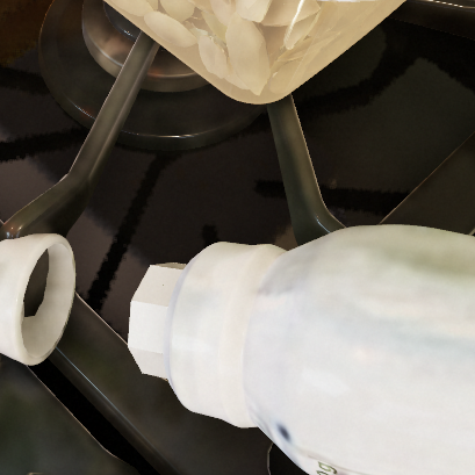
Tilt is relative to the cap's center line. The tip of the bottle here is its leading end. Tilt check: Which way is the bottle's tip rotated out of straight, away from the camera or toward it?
The tip is rotated 13° away from the camera.
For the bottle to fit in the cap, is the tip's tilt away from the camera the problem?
Yes
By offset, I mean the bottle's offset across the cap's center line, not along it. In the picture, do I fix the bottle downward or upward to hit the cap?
Fix it downward in the picture.
